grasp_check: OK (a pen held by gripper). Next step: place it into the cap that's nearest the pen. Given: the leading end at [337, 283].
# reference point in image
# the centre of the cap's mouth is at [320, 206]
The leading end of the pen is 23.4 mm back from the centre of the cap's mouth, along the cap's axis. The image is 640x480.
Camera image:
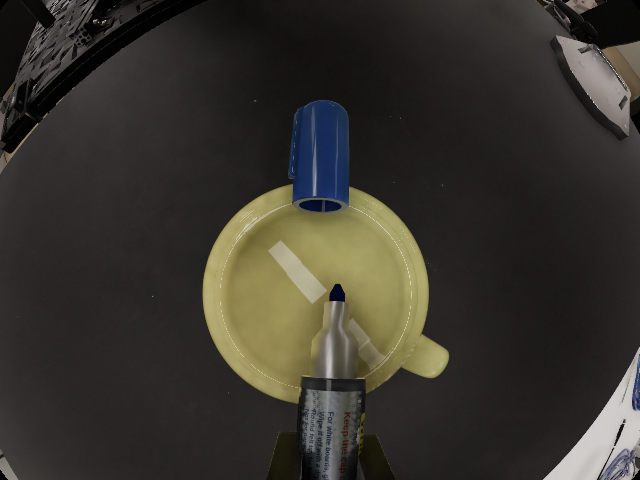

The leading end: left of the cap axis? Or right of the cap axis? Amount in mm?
right, 6 mm

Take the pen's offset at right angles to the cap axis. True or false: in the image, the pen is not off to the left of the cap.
True

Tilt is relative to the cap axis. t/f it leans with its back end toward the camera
true

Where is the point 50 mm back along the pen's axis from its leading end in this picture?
[328, 454]

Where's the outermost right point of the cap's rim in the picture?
[341, 206]

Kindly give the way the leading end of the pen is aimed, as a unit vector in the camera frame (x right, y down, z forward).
[0.06, -0.89, 0.45]

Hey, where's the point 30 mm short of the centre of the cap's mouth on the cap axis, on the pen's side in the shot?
[316, 304]

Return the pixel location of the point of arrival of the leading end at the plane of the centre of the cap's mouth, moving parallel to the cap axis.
[339, 206]
